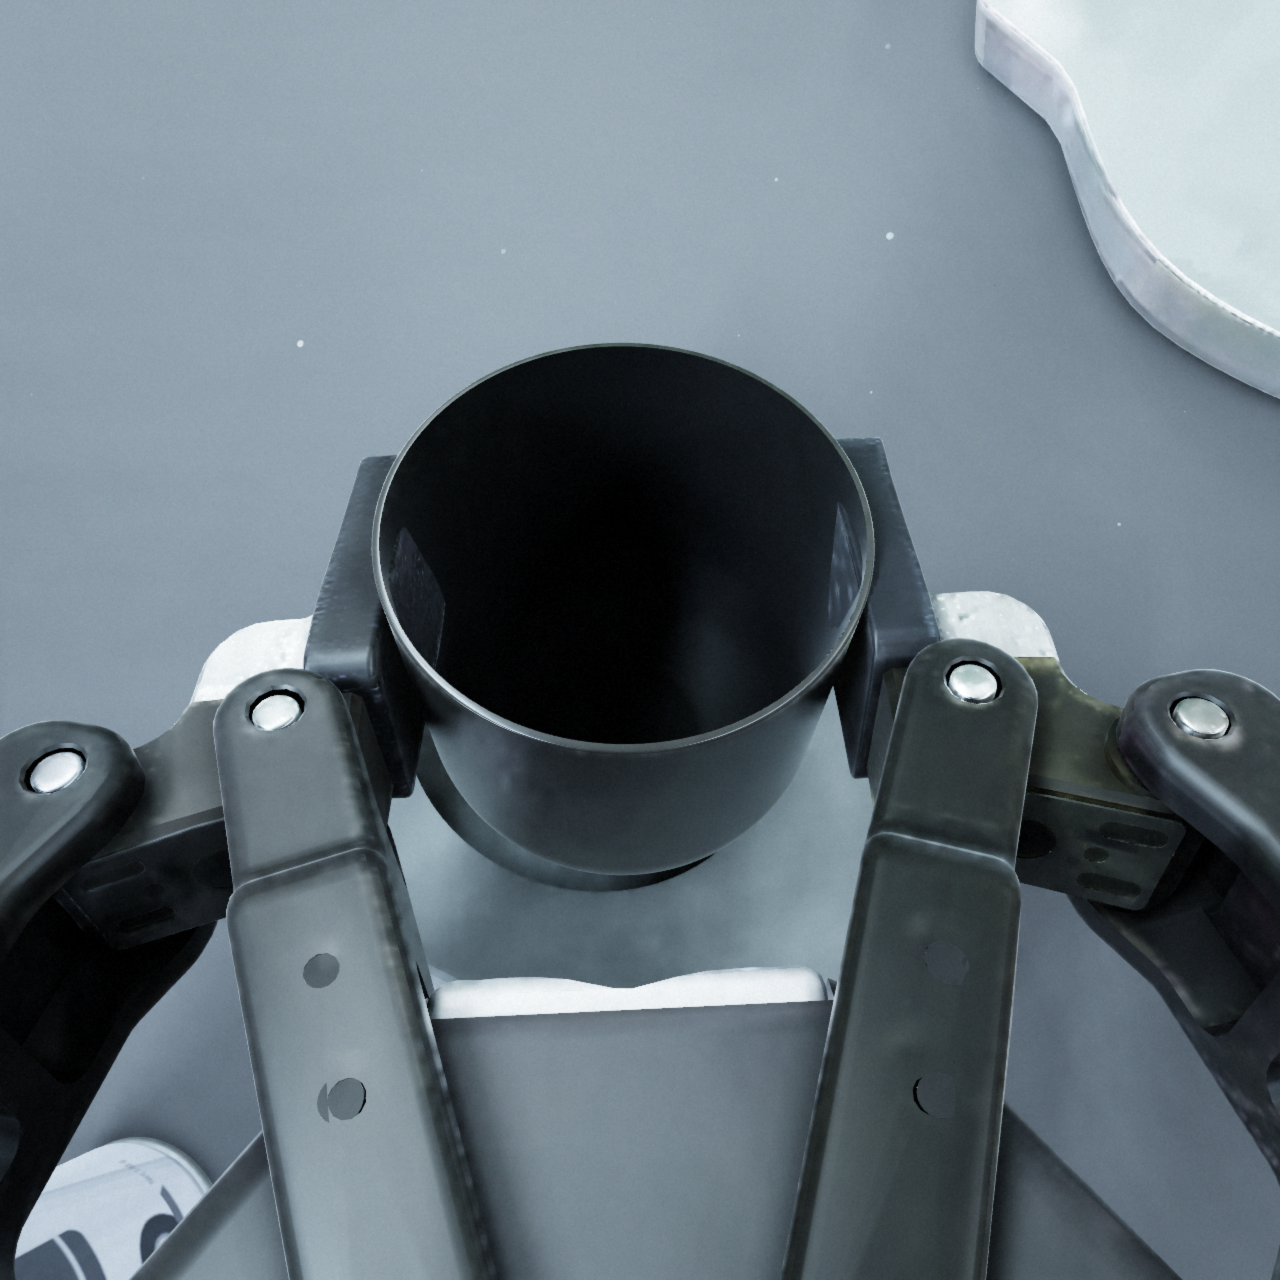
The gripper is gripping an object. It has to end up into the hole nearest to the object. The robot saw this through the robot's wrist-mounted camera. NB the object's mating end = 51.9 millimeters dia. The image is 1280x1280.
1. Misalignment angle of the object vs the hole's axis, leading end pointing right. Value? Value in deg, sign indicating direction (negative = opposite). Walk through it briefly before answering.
Leading end at (621, 737)
50 mm back along its center line: (624, 540)
If it were straight, that would be at (691, 556)
The difference has a component of 68.7 px left
At about 9.28 px/mm, that's 68.7 / 9.28 = 7.4 mm
Its tail end leans asin(7.4 / 50) = 9° that way, so its leading end points right
Answer: +9
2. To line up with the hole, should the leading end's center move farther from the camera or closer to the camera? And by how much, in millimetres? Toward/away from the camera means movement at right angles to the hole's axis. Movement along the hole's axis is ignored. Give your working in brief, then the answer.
Leading end at (621, 737), hole at (594, 705)
Gap along the axis ≈ 4.3 mm
Pushed straight in, it lands at (617, 748)
Its miss has a component of 33.0 px closer to the camera
Scale that way ≈ 5.97 px/mm
Offset = 33.0 / 5.97 = 5.5 mm
Answer: 5.5 mm farther
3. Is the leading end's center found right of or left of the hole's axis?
Right
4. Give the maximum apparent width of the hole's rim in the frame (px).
376
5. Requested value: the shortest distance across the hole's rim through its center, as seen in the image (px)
339
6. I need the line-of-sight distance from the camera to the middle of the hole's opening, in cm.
16.6 cm
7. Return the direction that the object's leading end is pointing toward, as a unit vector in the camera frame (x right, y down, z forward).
[-0.02, 0.50, 0.86]
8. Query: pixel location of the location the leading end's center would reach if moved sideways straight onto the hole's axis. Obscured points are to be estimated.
(598, 693)
